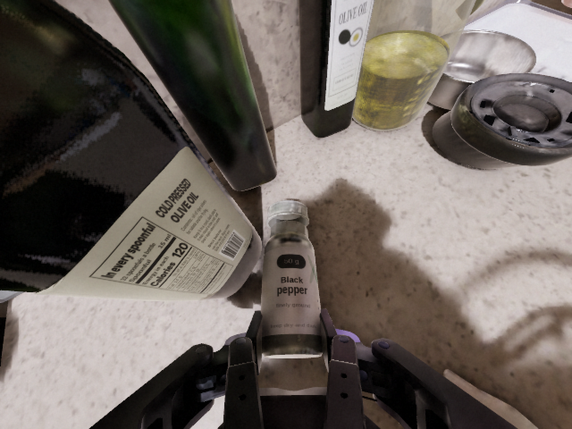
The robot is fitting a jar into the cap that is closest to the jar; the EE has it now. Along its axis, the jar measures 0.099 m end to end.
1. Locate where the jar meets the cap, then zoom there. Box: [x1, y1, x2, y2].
[180, 170, 380, 370]
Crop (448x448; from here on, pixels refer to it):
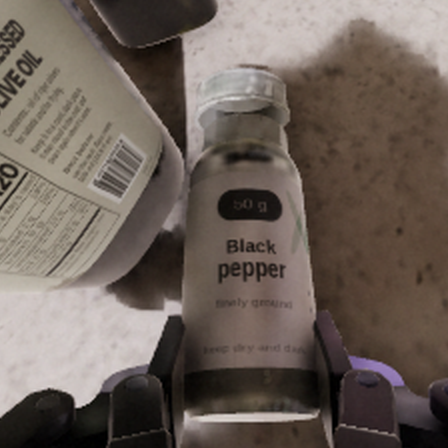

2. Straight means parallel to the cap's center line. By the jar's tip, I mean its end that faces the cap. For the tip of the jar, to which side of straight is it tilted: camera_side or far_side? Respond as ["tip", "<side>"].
["tip", "far_side"]

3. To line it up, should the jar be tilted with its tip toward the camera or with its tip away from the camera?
Tilt it 11° with its tip toward the camera.
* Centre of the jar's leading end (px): x=244, y=138
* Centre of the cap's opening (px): x=241, y=119
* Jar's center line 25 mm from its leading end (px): x=245, y=189
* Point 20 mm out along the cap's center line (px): x=243, y=162
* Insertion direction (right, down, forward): [-0.04, -0.88, 0.48]
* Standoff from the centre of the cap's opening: 7.9 mm
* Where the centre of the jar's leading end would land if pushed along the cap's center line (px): x=243, y=122
